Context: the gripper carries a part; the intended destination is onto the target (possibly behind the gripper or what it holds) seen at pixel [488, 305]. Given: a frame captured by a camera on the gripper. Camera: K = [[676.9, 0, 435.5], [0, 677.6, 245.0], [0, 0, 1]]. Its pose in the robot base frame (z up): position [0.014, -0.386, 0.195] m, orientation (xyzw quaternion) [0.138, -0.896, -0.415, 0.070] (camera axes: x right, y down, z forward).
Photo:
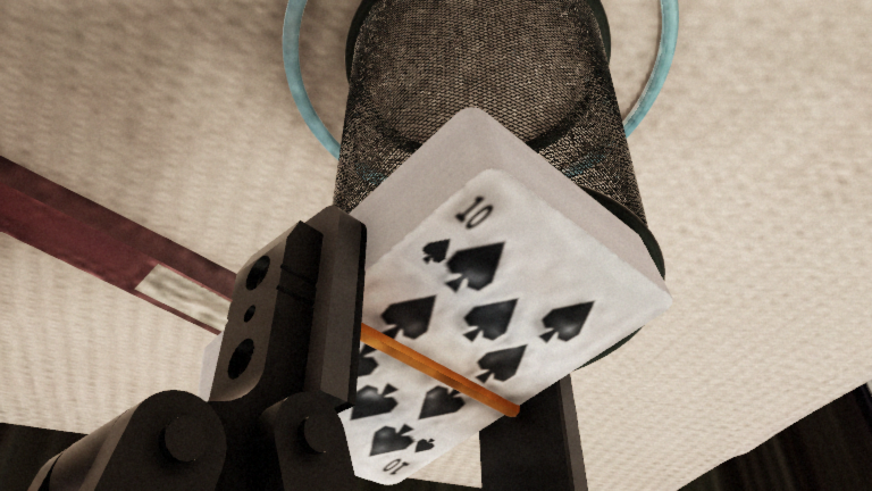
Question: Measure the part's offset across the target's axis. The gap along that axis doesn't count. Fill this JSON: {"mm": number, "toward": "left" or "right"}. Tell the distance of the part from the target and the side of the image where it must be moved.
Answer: {"mm": 16, "toward": "right"}
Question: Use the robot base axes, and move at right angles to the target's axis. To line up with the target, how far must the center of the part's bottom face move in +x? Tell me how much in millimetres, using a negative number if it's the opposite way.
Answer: -21
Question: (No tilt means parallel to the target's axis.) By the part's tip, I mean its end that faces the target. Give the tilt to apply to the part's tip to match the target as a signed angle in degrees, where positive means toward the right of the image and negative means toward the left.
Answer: +8°
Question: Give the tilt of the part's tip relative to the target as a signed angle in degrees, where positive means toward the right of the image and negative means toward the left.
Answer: -8°
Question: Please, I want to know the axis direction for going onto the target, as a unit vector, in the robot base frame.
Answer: [0.00, 0.00, -1.00]
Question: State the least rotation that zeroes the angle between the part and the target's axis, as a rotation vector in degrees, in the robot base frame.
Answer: [-8, 5, 0]
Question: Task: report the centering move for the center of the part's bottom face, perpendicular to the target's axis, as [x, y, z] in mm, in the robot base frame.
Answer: [-21.0, 10.7, 0.0]
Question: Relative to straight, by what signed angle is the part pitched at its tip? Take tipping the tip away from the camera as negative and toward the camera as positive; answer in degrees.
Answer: -6°
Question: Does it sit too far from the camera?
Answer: No.
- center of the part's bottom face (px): (418, 296)
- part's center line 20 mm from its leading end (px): (430, 371)
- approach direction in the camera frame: [-0.01, -0.76, 0.65]
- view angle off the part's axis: 48°
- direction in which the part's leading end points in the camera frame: [-0.14, -0.68, 0.72]
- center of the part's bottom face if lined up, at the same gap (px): (490, 337)
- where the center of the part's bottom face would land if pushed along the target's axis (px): (418, 263)
